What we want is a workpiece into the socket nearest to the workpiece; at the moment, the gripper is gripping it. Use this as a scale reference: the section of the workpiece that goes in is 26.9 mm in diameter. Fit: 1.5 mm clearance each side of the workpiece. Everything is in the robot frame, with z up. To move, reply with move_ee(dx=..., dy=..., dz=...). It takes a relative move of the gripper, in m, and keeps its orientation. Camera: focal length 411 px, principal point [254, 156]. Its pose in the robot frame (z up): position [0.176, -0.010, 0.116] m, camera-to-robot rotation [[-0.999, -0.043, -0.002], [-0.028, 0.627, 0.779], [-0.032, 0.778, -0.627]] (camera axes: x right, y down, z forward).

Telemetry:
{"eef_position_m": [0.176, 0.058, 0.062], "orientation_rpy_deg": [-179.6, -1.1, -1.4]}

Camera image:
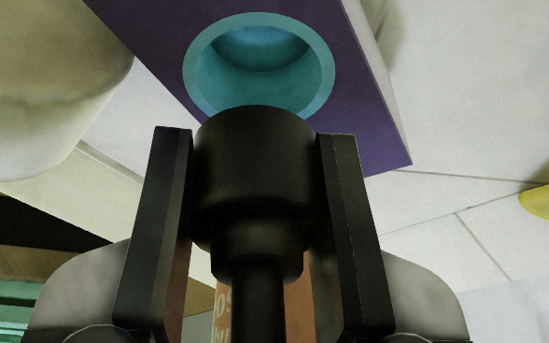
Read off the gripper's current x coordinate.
0.176 m
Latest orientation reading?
[-179.6, -1.1, -1.4]
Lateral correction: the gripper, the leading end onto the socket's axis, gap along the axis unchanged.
move_ee(dx=0.000, dy=-0.004, dz=0.000)
